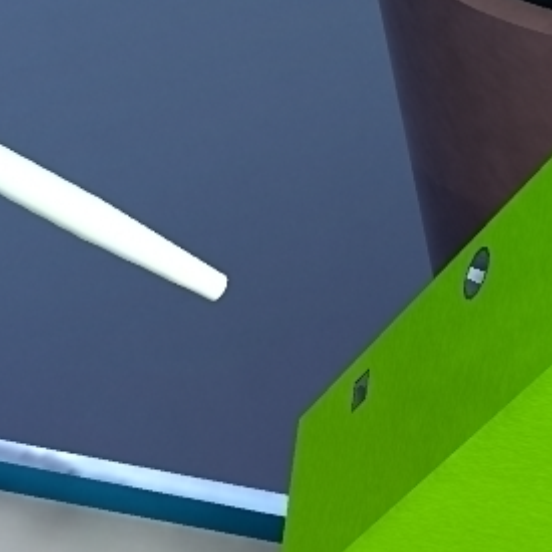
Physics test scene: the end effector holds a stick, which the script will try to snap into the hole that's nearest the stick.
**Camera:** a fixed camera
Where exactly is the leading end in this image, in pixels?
[221, 289]
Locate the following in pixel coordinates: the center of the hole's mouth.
[476, 273]
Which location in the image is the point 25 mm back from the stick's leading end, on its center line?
[40, 190]
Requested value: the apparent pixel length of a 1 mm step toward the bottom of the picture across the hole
8.6
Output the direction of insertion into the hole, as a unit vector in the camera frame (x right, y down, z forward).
[0.92, 0.30, 0.24]
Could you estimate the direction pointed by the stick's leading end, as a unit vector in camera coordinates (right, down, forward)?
[0.81, 0.44, 0.39]
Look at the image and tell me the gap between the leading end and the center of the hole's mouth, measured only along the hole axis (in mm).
28 mm
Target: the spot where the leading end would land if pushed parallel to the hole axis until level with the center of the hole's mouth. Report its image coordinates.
[438, 360]
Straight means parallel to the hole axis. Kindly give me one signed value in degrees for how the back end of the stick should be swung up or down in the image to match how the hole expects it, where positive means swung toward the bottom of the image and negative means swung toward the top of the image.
+10°
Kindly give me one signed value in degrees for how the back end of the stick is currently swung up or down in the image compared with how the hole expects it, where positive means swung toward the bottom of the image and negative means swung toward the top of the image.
-10°
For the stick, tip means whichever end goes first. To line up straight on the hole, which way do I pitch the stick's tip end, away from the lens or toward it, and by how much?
Toward the lens, 9°
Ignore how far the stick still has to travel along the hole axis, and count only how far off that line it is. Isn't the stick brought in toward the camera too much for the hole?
No
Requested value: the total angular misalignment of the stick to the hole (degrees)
13 deg
